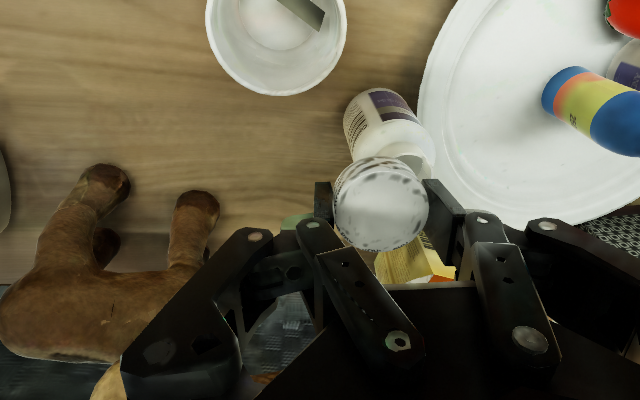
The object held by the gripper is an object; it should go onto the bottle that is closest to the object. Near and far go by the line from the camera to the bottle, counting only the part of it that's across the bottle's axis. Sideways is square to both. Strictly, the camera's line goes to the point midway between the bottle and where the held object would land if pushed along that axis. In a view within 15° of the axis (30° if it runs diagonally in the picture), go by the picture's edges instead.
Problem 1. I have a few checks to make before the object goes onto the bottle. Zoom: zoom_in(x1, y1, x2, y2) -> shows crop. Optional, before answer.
zoom_in(230, 100, 450, 320)
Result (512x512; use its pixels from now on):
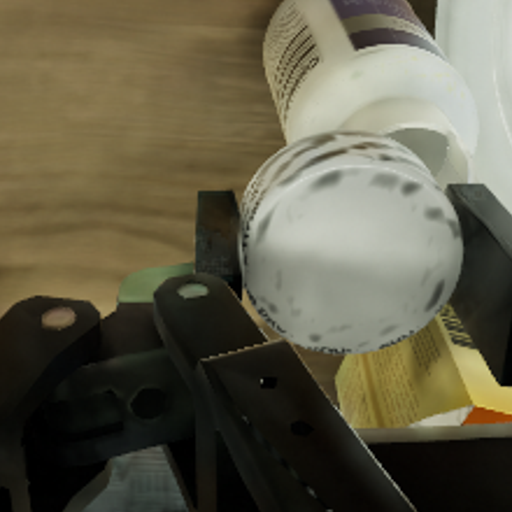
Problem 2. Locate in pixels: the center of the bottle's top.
(405, 185)
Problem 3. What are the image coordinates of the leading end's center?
(338, 222)
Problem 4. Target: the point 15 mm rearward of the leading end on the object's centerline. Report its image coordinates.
(351, 257)
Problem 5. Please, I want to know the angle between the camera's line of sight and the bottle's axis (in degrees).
34°
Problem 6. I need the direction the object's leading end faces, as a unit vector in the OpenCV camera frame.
[-0.02, -0.43, 0.90]
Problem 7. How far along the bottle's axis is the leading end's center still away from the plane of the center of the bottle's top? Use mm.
27 mm
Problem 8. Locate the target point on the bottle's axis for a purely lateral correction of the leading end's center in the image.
(439, 255)
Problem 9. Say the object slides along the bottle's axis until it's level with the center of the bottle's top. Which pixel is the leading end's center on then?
(315, 153)
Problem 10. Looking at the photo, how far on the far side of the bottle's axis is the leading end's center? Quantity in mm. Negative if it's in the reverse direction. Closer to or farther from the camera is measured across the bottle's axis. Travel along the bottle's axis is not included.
-17
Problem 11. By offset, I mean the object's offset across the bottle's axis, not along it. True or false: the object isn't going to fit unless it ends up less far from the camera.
False
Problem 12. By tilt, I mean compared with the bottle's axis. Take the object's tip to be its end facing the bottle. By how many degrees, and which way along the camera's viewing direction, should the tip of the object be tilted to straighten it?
9° toward the camera
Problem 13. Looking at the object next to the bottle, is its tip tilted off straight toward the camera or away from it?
Its tip is tilted off away from the camera.
